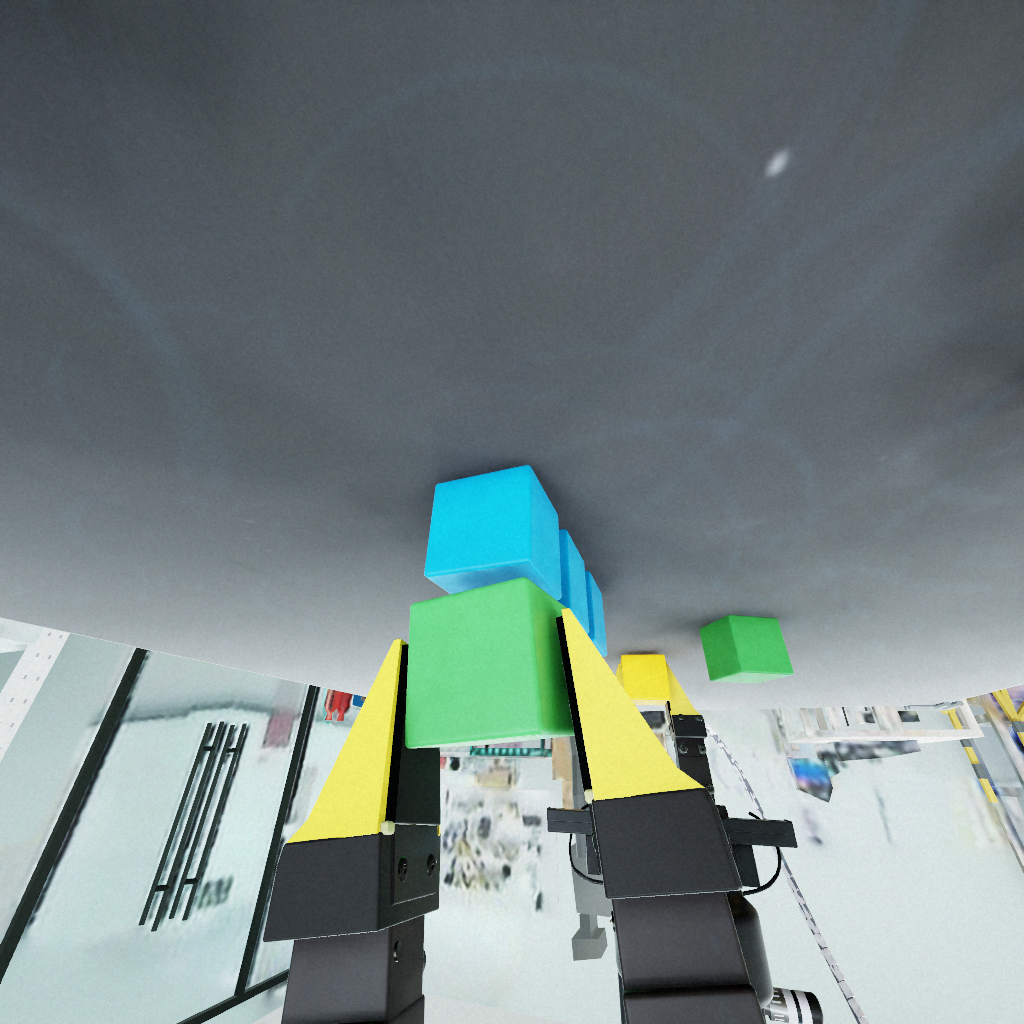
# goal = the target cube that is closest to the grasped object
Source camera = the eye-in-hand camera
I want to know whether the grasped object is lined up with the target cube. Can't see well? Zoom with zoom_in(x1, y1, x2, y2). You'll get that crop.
zoom_in(260, 460, 660, 860)
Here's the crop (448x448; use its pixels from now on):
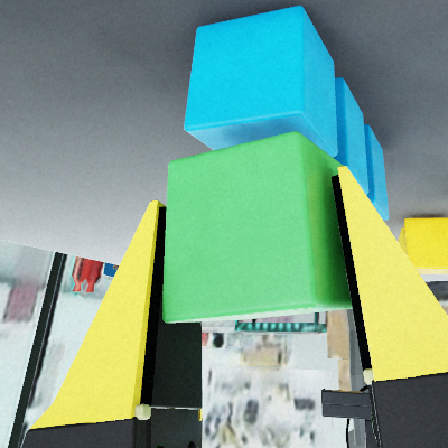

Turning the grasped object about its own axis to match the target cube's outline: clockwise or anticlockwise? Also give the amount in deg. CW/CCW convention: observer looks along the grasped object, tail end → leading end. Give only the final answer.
4 degrees clockwise

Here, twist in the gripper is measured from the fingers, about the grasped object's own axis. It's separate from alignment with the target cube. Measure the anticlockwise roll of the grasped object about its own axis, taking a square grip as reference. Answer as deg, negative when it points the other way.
12

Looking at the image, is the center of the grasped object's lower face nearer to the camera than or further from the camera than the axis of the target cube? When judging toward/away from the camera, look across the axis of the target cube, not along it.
nearer

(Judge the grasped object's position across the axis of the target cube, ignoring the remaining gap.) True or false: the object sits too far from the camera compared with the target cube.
False

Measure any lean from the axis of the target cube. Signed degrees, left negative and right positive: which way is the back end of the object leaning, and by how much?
+5°

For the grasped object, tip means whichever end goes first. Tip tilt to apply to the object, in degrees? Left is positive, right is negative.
-5°

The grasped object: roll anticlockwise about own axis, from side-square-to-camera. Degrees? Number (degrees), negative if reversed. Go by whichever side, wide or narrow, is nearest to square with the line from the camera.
26
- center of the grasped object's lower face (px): [263, 163]
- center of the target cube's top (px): [265, 144]
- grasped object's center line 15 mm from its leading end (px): [267, 233]
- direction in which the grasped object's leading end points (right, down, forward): [-0.08, -0.87, 0.49]
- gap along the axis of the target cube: 8 mm
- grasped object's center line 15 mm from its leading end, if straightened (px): [260, 233]
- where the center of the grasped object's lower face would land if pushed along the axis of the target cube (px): [264, 129]
